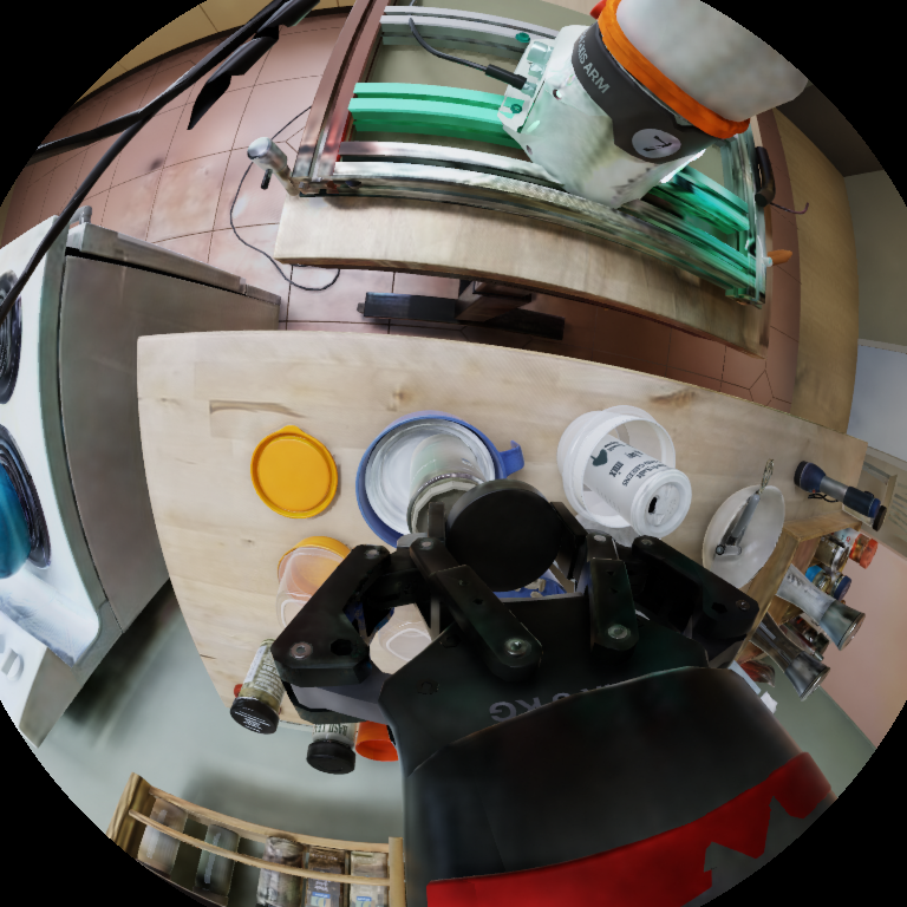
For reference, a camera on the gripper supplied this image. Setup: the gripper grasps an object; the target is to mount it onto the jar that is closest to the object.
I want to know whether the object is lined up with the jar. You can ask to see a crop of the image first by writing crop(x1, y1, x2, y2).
crop(310, 360, 600, 650)
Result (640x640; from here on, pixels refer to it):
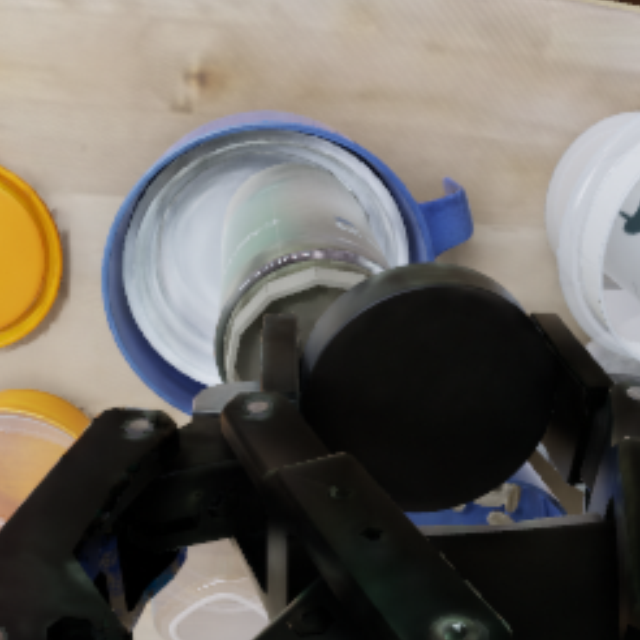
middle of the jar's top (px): (323, 368)
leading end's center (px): (421, 379)
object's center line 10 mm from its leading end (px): (431, 401)
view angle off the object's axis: 28°
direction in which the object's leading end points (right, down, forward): [-0.06, -0.23, 0.97]
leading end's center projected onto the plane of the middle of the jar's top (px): (402, 336)

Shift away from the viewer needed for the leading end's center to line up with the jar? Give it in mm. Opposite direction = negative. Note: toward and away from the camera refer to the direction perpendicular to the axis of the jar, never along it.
1

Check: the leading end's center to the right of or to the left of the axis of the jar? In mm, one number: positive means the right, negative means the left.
19

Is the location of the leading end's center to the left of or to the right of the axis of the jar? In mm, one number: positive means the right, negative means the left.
19

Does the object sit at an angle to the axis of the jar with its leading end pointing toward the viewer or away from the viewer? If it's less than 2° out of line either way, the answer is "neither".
away

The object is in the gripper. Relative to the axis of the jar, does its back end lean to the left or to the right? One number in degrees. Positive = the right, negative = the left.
-1

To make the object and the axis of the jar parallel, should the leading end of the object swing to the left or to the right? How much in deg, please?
left, 1°
